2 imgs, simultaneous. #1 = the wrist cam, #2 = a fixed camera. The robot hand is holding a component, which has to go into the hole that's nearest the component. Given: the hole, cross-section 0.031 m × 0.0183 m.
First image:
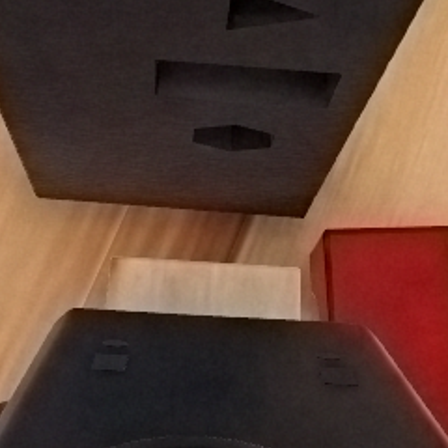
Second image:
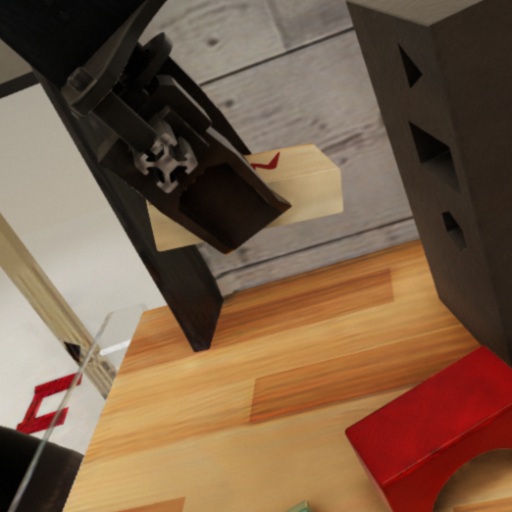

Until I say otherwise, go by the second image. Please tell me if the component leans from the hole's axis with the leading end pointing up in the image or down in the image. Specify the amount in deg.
Down, 15 deg
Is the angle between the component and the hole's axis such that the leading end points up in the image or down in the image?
Down
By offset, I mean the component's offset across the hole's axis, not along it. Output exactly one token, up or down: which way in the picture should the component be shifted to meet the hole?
down
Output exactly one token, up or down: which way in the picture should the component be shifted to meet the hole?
down
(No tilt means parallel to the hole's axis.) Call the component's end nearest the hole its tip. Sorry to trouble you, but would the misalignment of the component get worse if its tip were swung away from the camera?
Yes
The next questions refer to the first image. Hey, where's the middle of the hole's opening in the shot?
(244, 85)
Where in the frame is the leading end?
(203, 280)
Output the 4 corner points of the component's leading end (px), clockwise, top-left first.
(111, 251), (300, 263), (289, 307), (113, 295)
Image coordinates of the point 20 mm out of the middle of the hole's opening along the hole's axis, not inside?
(237, 198)
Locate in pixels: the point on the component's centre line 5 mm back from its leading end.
(201, 310)
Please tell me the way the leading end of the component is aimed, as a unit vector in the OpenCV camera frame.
[0.06, -0.80, 0.60]
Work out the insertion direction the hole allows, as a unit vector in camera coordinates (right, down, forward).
[0.07, -0.94, 0.34]
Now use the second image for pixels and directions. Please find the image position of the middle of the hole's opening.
(434, 156)
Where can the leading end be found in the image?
(328, 175)
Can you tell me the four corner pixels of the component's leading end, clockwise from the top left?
(315, 142), (341, 167), (344, 212), (318, 183)
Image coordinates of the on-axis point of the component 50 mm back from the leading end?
(180, 203)
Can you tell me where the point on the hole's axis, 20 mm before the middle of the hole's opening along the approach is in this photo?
(382, 182)
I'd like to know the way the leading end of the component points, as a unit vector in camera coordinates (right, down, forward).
[0.95, -0.21, 0.22]
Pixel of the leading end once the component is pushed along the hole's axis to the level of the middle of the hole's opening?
(421, 130)
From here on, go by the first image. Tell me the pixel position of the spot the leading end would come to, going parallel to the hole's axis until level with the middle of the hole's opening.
(217, 66)
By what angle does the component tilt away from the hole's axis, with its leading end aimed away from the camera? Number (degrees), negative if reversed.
+17
